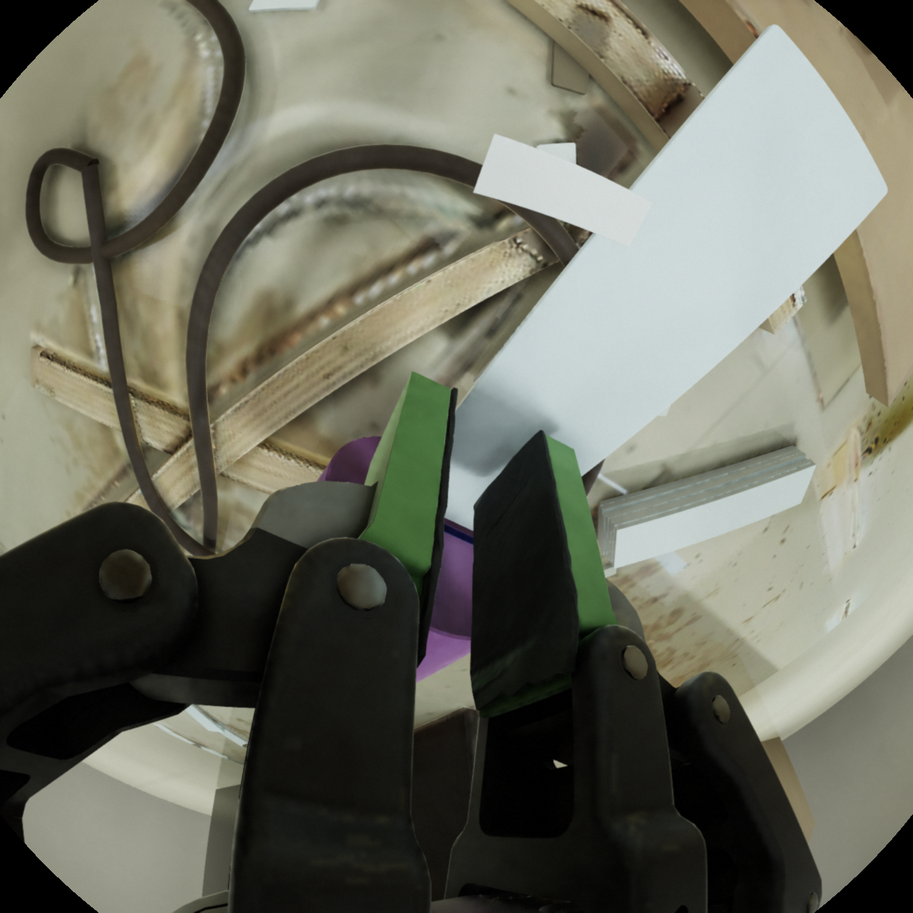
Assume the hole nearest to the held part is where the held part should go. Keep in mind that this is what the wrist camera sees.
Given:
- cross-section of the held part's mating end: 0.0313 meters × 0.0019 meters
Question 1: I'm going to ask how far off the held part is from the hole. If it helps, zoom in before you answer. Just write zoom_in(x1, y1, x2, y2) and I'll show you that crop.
zoom_in(370, 120, 880, 630)
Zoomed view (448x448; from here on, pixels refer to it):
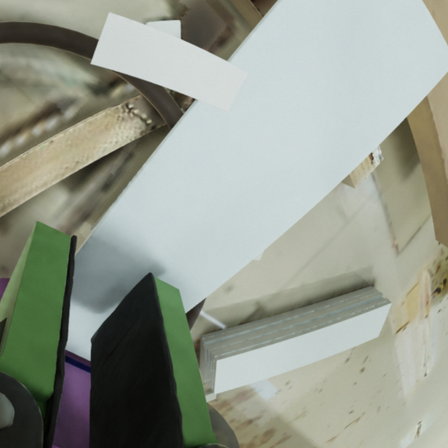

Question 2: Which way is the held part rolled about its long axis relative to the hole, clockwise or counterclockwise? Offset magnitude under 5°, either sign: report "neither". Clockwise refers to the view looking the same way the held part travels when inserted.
clockwise

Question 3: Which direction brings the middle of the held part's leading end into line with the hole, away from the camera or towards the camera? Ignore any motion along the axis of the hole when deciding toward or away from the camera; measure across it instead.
towards

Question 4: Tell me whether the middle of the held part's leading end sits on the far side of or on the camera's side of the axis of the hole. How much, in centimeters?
far side, 0.21 cm

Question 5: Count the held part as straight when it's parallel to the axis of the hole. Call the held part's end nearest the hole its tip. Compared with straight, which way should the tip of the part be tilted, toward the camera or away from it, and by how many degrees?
Toward the camera, 17°

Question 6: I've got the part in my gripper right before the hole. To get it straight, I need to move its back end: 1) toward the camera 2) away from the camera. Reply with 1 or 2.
2

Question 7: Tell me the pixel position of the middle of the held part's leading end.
(66,348)

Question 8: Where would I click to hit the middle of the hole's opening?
(60,356)

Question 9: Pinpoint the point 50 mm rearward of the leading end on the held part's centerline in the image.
(177,237)

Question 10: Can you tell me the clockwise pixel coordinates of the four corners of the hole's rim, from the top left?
(14,331), (99,371), (100,377), (14,337)

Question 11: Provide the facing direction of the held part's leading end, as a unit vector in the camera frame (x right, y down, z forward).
[-0.48, 0.56, 0.67]

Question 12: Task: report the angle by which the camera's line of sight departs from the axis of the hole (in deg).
56°

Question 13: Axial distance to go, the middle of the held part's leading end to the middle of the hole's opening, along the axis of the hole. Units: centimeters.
0.22 cm

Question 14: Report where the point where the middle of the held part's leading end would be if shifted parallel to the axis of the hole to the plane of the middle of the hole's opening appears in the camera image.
(62,352)
